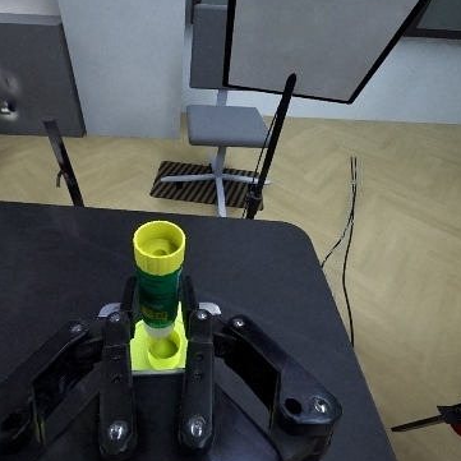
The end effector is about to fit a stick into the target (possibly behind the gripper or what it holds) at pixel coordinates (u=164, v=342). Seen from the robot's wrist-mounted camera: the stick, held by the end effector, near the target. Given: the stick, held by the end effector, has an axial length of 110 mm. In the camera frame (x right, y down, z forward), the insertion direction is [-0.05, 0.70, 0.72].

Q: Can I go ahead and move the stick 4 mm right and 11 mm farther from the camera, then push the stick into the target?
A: No. That move goes the wrong way. Move the stick 4 mm right and 11 mm closer to the camera. Then guide it straight in.
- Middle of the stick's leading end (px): (159, 325)
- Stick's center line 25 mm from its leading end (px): (159, 310)
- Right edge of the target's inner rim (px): (180, 341)
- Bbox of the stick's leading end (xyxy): [145, 311, 173, 339]
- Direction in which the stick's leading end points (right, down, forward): [-0.06, 0.71, 0.70]
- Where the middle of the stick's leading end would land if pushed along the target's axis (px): (159, 329)
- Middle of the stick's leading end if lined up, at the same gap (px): (164, 337)
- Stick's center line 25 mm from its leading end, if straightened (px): (159, 311)
